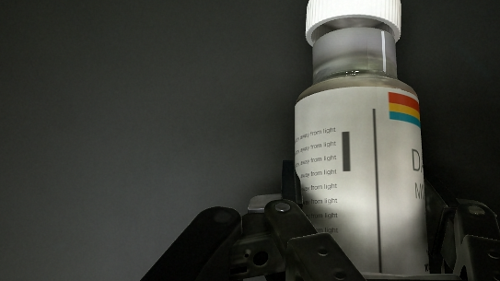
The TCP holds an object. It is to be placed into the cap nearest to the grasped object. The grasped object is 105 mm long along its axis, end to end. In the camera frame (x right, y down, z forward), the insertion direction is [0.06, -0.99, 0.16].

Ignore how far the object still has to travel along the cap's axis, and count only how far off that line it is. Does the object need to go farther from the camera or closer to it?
Closer to the camera, by 2 mm.
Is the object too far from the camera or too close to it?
Too far from the camera, by 2 mm.
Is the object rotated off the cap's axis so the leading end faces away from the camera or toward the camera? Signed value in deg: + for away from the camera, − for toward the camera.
1
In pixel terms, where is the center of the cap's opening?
x=352, y=37
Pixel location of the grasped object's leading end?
x=353, y=47
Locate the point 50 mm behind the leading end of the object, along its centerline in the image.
x=356, y=162
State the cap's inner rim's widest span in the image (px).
83 px
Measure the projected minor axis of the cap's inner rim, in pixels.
38 px
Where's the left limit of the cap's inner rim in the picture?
x=310, y=38
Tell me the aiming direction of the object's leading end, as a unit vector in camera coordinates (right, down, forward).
[0.00, -0.98, 0.18]
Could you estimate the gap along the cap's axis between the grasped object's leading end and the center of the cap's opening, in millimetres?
3 mm
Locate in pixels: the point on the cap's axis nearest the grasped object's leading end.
x=351, y=45
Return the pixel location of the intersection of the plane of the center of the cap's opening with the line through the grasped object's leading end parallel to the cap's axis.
x=353, y=39
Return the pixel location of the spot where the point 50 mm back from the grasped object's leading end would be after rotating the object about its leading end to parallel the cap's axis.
x=349, y=162
